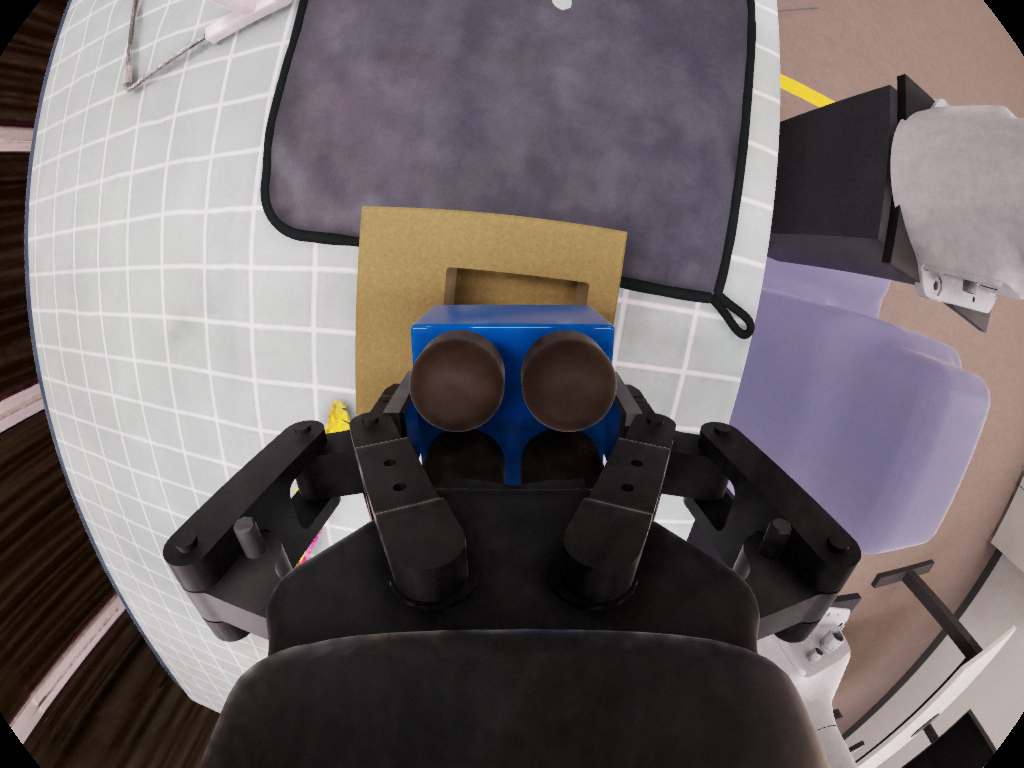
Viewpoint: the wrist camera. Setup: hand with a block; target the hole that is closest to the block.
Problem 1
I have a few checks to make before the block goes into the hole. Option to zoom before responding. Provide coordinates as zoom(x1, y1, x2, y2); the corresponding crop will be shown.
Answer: zoom(350, 130, 680, 460)
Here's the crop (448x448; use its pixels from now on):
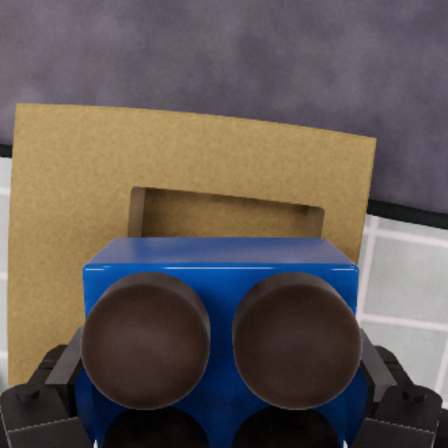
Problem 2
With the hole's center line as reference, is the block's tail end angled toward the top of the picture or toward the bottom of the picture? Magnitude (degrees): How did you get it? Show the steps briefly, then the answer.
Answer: Leading end at (219, 340)
50 mm back along its center line: (221, 416)
If it were straight, that would be at (218, 414)
The difference has a component of 2.9 px toward the bottom of the picture
At about 4.2 px/mm, that's 2.9 / 4.2 = 0.7 mm
Its tail end leans asin(0.7 / 50) = 1° that way, so its leading end points toward the top of the picture
Final answer: Down, 1°
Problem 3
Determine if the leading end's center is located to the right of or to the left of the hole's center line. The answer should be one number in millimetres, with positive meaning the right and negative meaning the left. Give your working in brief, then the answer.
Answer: Leading end at (219, 340), hole at (217, 290)
Gap along the axis ≈ 26.5 mm
Pushed straight in, it lands at (220, 315)
Its miss has a component of 2.5 px to the right
Scale that way ≈ 2.96 px/mm
Offset = 2.5 / 2.96 = 0.8 mm
Final answer: 0.8
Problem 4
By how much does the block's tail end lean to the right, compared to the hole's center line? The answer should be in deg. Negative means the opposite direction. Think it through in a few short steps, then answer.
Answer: Leading end at (219, 340)
50 mm back along its center line: (221, 416)
If it were straight, that would be at (218, 414)
The difference has a component of 2.8 px to the right
At about 4.68 px/mm, that's 2.8 / 4.68 = 0.6 mm
Its tail end leans asin(0.6 / 50) = 1° that way, so its leading end points to the left
Final answer: 1
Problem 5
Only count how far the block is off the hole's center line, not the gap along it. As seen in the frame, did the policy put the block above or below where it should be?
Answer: Below
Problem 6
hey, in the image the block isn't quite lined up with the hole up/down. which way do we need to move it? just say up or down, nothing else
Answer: up
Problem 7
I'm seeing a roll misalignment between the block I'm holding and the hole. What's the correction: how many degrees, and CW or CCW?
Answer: 6° CW
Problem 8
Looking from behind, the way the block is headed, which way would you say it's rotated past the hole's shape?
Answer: Counterclockwise.
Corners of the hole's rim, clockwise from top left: (131, 185), (325, 207), (297, 387), (118, 368)
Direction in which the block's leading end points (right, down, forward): [-0.01, -0.34, 0.94]
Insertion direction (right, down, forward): [0.01, -0.32, 0.95]
